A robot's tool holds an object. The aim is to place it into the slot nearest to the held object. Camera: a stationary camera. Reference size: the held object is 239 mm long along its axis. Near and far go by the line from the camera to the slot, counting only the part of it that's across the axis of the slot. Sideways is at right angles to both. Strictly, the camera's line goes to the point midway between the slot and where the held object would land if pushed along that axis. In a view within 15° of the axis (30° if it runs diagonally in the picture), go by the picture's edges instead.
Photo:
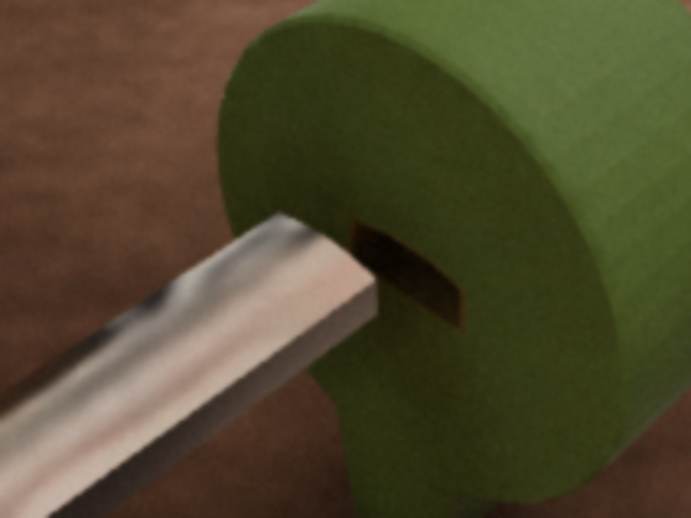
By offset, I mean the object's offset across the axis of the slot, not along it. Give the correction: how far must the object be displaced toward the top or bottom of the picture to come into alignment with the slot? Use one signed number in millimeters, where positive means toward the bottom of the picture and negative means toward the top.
+5.1 mm
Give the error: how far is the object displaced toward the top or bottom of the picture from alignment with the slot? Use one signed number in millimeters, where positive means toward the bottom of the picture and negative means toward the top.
-5.1 mm
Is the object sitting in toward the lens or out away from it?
out
